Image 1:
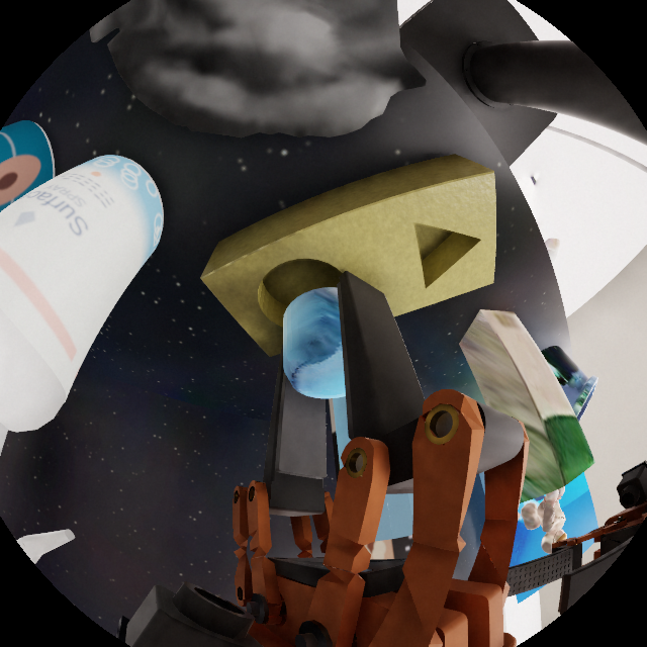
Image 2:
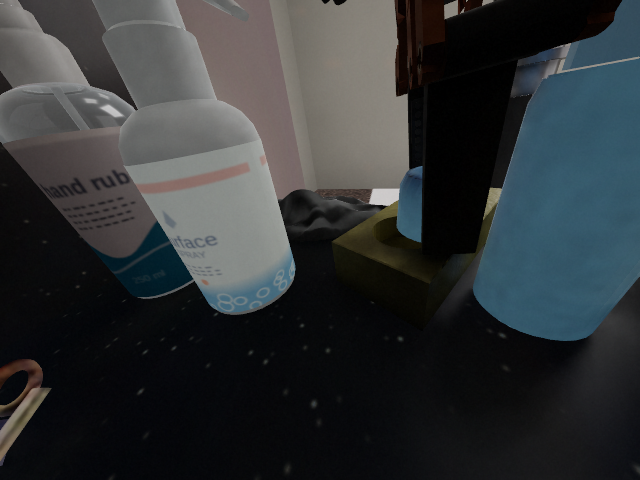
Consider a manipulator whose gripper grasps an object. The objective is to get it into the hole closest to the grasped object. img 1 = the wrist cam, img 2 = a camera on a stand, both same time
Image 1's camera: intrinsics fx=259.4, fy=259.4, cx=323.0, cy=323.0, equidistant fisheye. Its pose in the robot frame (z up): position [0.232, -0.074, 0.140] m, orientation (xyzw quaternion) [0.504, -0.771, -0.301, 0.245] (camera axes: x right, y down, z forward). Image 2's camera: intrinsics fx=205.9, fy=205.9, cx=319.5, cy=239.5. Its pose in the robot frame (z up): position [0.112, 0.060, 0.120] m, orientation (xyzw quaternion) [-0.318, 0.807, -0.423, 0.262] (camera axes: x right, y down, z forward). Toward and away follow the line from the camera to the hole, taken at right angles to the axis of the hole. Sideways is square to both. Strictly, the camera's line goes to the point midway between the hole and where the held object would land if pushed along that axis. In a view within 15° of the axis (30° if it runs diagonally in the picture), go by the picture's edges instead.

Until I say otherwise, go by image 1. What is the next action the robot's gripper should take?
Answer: Shift the object 8.9 mm to the left and 10.5 mm toward the viewer. Then guide it straight in.
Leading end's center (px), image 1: (326, 321)
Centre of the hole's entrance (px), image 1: (304, 298)
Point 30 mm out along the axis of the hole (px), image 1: (306, 353)
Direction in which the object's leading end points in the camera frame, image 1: [-0.10, -0.72, 0.68]
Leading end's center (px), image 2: (432, 226)
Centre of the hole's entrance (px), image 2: (406, 230)
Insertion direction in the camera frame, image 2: [0.15, 0.85, 0.51]
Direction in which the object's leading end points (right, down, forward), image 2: [0.13, 0.85, 0.52]
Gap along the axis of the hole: 4.0 mm
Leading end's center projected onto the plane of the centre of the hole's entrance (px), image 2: (431, 232)
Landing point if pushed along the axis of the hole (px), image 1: (325, 314)
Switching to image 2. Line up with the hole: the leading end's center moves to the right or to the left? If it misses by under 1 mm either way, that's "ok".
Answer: Left
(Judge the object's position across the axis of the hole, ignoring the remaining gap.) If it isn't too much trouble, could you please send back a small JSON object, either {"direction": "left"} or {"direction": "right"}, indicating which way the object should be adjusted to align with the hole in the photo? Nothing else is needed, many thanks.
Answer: {"direction": "left"}
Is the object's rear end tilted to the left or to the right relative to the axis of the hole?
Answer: Right
